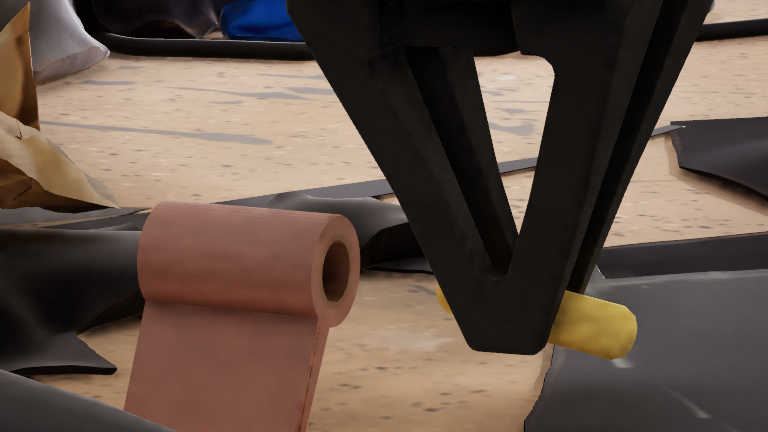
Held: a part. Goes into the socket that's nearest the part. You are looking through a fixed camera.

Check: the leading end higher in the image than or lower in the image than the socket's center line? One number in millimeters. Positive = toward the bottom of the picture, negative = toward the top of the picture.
+0.7
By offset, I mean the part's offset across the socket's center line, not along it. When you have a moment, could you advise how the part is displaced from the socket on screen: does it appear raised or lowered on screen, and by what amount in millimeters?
Lowered, 0.7 mm
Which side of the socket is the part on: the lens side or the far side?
the far side
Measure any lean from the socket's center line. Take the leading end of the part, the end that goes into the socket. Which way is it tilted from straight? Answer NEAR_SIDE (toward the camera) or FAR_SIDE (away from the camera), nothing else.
NEAR_SIDE
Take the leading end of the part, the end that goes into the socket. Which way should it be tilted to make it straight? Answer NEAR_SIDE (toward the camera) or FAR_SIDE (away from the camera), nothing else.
FAR_SIDE
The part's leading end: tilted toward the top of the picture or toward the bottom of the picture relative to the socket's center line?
Up
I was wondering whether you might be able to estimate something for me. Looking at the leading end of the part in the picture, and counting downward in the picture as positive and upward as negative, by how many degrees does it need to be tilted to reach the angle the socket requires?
+9°
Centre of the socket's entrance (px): (336,271)
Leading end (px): (441,285)
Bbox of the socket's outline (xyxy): [322, 240, 349, 302]
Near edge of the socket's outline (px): (322,270)
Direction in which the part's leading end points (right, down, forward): [-0.90, -0.24, 0.38]
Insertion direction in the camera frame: [-0.91, -0.08, 0.42]
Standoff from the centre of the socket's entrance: 21.2 mm
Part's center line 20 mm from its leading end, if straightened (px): (538,294)
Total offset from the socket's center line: 2.8 mm
